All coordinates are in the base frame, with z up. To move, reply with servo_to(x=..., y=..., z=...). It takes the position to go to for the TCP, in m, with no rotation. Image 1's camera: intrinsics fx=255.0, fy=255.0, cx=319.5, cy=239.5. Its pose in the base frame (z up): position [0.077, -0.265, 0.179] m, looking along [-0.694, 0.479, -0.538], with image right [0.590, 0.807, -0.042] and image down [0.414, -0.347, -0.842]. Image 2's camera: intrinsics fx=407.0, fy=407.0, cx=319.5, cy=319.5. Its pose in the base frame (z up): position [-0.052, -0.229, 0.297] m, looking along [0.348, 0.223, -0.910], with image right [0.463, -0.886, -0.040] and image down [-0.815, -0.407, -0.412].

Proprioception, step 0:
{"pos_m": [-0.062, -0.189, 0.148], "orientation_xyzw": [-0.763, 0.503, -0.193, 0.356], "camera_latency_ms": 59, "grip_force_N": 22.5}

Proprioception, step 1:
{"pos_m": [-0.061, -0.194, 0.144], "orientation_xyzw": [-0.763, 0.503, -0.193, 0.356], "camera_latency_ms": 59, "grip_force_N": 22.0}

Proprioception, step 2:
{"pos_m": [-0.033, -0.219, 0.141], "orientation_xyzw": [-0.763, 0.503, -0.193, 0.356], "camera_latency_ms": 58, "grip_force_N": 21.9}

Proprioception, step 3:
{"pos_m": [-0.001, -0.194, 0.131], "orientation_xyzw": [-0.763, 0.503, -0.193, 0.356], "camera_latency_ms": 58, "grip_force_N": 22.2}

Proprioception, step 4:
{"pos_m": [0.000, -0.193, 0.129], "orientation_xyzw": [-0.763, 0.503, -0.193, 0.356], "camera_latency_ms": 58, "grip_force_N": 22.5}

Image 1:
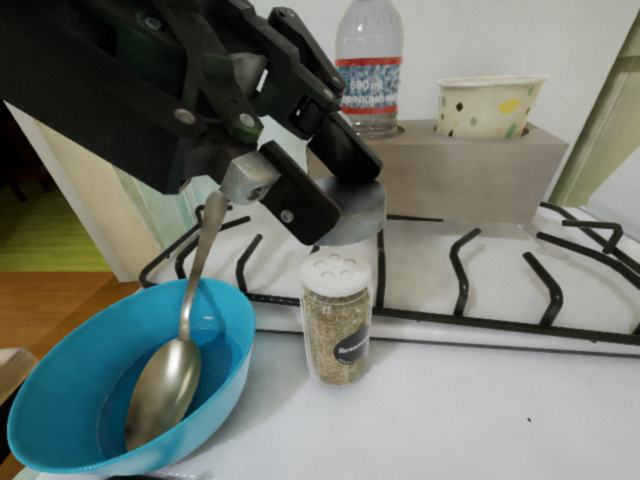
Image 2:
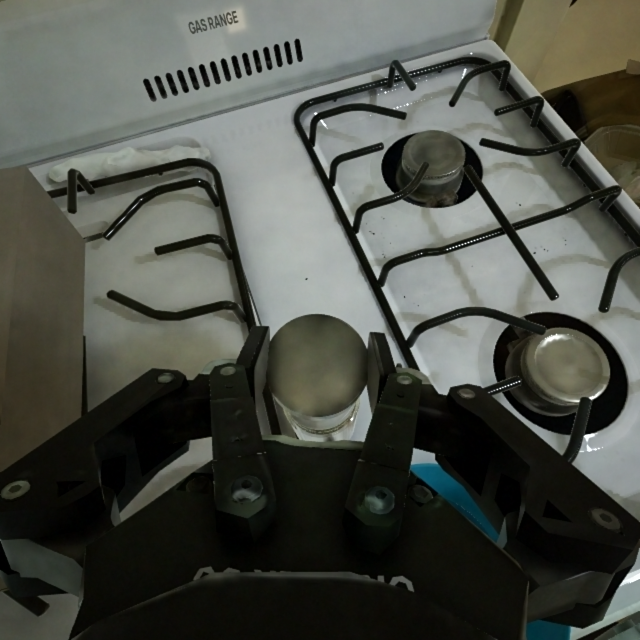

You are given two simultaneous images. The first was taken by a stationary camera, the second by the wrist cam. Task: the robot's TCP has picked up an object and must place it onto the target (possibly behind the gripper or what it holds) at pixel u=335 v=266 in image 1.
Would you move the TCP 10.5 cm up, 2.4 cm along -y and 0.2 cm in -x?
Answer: servo_to(x=-0.002, y=-0.217, z=0.234)

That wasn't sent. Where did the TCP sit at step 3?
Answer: [-0.001, -0.194, 0.131]
